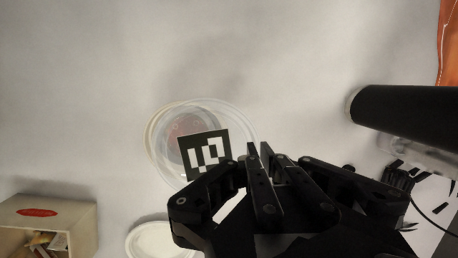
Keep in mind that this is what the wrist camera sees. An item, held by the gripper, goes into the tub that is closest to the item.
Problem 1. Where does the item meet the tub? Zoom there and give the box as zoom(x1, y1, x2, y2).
zoom(110, 30, 320, 240)
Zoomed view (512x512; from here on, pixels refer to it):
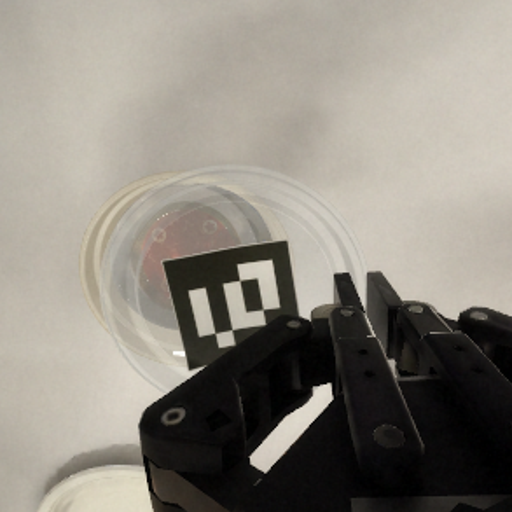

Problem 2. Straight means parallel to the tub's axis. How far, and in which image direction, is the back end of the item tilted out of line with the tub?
3.9° to the left

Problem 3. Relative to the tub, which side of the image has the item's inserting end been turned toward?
Right

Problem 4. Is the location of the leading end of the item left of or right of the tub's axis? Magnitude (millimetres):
25 mm right

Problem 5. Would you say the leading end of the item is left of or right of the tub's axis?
Right

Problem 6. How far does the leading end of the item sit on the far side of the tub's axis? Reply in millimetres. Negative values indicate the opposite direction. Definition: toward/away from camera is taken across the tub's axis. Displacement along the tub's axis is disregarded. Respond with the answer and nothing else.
-12

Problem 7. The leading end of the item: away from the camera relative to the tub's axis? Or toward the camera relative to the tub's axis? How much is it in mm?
12 mm toward

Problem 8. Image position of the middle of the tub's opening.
(190, 278)

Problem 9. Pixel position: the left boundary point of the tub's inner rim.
(84, 253)

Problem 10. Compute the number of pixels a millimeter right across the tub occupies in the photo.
1.9

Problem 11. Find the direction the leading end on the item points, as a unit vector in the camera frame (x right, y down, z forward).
[-0.03, -0.27, 0.96]

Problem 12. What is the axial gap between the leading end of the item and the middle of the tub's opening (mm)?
30

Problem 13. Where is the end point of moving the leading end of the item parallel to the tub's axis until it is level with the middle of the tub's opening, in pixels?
(240, 270)
